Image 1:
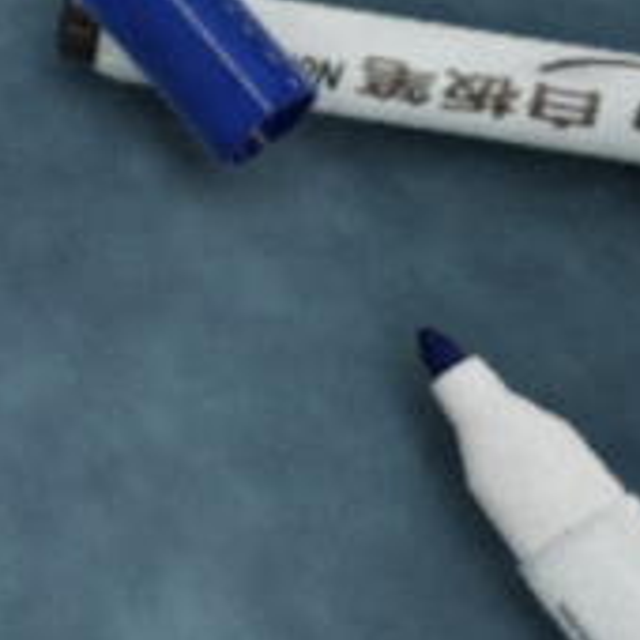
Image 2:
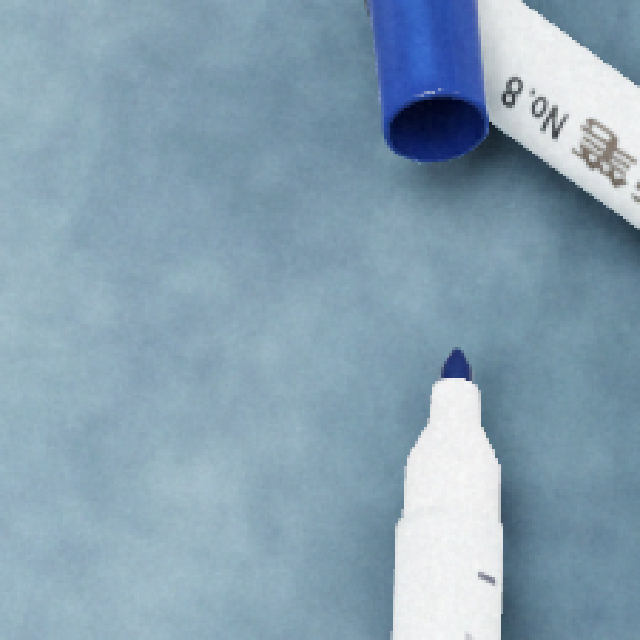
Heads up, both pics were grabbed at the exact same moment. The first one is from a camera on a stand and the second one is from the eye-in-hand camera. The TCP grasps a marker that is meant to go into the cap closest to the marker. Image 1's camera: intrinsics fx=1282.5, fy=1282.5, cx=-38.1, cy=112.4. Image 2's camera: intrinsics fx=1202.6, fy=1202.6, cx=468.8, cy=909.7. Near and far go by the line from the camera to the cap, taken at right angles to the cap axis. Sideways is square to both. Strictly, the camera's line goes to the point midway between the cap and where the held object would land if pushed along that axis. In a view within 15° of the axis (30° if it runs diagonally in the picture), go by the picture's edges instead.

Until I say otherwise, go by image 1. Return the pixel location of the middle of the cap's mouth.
[271, 130]

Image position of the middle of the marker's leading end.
[421, 330]

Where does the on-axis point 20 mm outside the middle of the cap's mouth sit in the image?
[381, 258]

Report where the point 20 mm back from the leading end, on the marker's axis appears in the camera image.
[537, 480]

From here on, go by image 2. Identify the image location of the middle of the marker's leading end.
[457, 351]

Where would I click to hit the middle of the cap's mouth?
[436, 129]

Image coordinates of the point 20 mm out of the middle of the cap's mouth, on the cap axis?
[451, 275]

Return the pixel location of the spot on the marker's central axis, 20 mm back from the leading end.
[452, 487]

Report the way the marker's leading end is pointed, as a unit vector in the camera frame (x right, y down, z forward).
[0.03, -0.99, 0.13]

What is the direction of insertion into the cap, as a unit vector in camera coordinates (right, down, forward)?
[-0.10, -0.99, 0.00]

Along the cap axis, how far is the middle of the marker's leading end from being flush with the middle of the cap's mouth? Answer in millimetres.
29.0 mm

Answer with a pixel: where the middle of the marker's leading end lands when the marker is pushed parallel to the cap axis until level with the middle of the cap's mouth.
[435, 144]

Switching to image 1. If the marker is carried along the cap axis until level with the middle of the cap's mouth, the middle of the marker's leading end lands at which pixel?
[263, 142]

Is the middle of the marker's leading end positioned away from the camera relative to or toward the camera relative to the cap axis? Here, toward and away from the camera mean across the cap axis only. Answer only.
Away

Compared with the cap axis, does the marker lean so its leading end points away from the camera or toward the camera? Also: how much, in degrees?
10° away

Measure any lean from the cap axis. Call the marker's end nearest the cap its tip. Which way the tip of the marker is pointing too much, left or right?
It points too much to the right.

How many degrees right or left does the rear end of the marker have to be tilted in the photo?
3° right.

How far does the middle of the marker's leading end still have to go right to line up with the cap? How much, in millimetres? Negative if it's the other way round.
1.8

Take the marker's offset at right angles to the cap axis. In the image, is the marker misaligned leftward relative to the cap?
Yes
